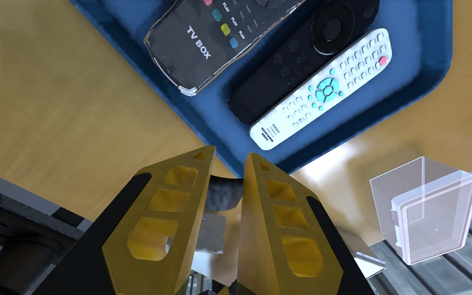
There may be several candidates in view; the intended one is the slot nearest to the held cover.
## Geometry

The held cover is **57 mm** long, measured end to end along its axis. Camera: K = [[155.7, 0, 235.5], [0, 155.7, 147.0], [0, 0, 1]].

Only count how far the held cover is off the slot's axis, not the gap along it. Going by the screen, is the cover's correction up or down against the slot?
The correction is up on the screen.
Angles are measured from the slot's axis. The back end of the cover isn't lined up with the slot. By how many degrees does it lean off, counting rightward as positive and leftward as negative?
-9°
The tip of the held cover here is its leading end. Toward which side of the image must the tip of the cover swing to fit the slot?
Left
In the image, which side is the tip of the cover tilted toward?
Right
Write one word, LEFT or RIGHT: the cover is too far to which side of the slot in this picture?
RIGHT
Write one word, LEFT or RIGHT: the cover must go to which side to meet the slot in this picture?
LEFT
